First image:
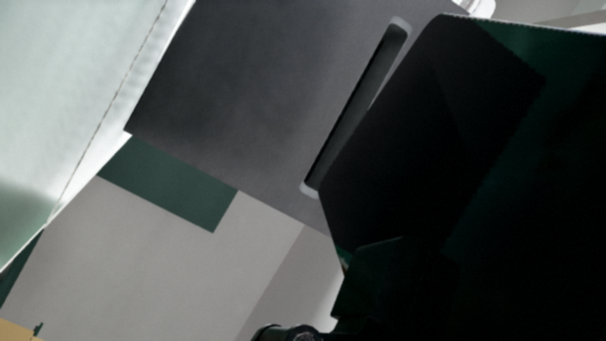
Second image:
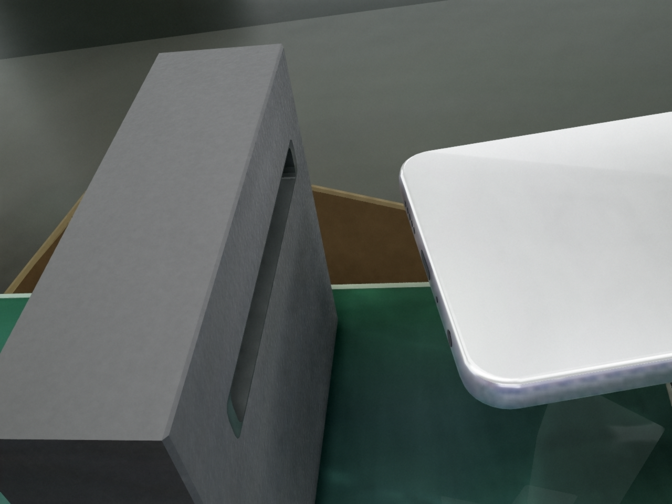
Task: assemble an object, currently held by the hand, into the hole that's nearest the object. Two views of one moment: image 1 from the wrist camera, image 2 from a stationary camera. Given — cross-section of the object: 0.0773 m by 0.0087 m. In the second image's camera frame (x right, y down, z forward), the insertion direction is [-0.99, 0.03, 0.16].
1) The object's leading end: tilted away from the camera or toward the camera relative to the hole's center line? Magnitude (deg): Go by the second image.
toward, 11°

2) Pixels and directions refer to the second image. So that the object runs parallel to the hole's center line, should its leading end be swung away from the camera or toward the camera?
away

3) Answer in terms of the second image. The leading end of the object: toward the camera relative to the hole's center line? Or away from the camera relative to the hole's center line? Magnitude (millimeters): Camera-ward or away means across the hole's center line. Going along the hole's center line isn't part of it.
away, 1.8 mm

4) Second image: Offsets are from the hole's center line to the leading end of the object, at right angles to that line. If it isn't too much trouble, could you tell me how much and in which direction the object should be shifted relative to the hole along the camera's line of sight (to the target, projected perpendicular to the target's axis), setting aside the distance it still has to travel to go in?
1.8 mm toward the camera

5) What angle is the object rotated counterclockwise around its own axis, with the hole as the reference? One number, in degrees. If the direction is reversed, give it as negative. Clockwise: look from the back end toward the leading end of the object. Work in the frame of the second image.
-2

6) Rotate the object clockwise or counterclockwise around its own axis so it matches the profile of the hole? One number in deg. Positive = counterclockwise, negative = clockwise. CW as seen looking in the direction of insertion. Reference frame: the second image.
+2
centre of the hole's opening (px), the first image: (356, 108)
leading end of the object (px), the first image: (381, 108)
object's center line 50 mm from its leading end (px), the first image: (420, 145)
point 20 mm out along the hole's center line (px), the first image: (372, 109)
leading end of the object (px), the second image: (425, 266)
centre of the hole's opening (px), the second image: (268, 265)
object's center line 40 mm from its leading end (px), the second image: (603, 236)
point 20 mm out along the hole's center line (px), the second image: (357, 262)
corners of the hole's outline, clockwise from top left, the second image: (289, 144), (296, 174), (241, 427), (229, 396)
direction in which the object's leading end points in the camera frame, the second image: [-0.99, 0.16, -0.03]
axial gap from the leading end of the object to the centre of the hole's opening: 34.7 mm
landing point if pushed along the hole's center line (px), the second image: (271, 270)
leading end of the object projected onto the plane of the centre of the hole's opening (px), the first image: (351, 106)

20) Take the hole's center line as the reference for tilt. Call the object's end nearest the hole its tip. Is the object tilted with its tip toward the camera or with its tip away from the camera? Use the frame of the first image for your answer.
It's tilted 7° with its tip away from the camera.

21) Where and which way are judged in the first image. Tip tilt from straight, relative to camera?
7° away from the camera.
